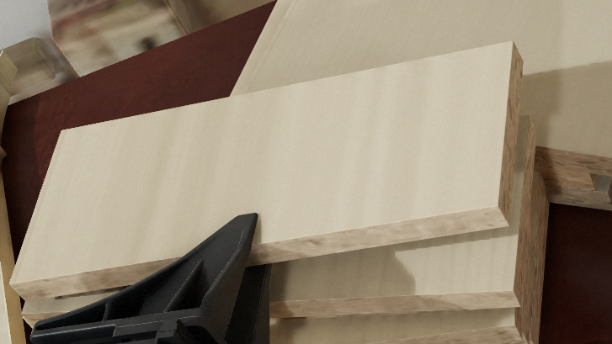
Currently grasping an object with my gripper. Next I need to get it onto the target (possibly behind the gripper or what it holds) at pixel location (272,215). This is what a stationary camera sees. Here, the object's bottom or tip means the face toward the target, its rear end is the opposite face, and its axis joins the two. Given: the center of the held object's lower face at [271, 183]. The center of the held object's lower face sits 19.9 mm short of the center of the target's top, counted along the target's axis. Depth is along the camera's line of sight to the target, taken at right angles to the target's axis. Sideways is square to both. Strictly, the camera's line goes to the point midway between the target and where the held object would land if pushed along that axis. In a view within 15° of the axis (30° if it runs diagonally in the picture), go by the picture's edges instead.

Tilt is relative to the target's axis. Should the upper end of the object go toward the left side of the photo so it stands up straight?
No
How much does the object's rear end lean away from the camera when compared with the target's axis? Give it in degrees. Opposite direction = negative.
7
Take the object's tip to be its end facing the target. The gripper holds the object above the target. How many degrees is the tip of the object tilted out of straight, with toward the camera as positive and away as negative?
+7°
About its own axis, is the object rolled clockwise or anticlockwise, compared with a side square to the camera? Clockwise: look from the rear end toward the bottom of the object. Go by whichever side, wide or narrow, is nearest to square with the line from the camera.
clockwise
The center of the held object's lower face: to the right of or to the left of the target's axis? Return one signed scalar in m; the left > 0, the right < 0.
-0.0083
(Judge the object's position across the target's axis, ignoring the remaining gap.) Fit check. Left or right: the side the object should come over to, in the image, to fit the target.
Left
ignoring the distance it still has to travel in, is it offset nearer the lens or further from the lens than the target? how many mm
further from the lens, 2.6 mm
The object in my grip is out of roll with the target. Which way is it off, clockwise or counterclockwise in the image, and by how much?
Counterclockwise, by 2°.
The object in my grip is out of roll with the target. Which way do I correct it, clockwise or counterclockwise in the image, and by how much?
Clockwise, by 2°.
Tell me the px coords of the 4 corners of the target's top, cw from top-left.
[70, 151], [530, 114], [514, 291], [20, 314]
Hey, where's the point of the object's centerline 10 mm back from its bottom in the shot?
[262, 171]
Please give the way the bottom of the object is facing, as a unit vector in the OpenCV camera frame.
[0.36, 0.63, 0.69]
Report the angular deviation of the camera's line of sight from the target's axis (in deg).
41
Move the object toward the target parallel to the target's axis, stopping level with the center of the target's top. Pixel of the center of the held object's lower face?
[284, 204]
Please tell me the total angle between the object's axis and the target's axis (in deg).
7
